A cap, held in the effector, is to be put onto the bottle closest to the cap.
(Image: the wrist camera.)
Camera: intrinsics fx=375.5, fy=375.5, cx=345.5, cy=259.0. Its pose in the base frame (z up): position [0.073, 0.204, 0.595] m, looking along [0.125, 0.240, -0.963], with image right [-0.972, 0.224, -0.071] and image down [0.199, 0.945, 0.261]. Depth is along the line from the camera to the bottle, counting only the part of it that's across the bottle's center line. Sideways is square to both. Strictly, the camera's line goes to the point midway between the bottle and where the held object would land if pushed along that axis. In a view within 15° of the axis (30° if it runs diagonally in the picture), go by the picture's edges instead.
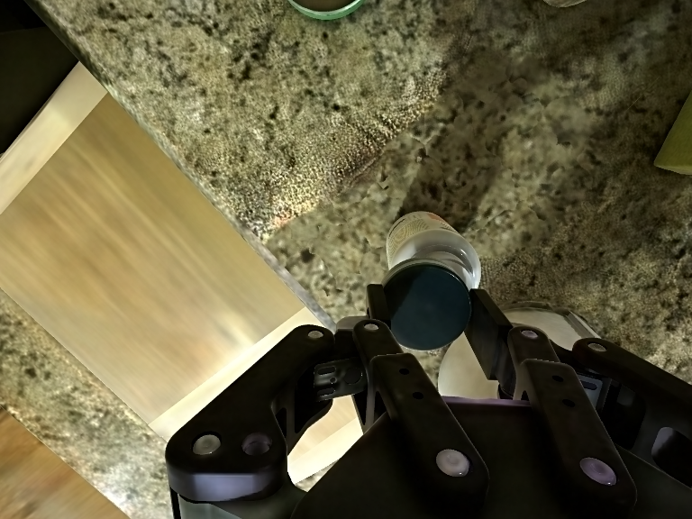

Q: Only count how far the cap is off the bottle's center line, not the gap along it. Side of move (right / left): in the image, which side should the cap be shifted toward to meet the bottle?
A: Right

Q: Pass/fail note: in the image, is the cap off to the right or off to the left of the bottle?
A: Off to the left

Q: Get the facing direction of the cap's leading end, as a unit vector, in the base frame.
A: [0.02, -0.01, -1.00]

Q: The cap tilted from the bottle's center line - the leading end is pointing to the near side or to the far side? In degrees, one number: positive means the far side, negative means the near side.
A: -1

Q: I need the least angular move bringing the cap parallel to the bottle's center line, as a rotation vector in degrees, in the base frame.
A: [0, 1, 0]

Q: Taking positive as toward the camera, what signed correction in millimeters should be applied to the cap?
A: -6.7 mm

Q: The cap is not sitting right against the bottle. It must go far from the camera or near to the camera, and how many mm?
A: Far from the camera, by 6.7 mm.

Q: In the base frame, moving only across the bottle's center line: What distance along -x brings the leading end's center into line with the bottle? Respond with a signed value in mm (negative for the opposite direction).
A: 12.8

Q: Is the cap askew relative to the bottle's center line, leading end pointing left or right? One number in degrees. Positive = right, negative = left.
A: -1
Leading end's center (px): (420, 298)
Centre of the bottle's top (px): (442, 288)
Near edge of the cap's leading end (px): (403, 260)
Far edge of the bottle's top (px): (454, 315)
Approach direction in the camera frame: [0.07, -0.26, 0.96]
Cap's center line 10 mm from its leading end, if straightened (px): (423, 307)
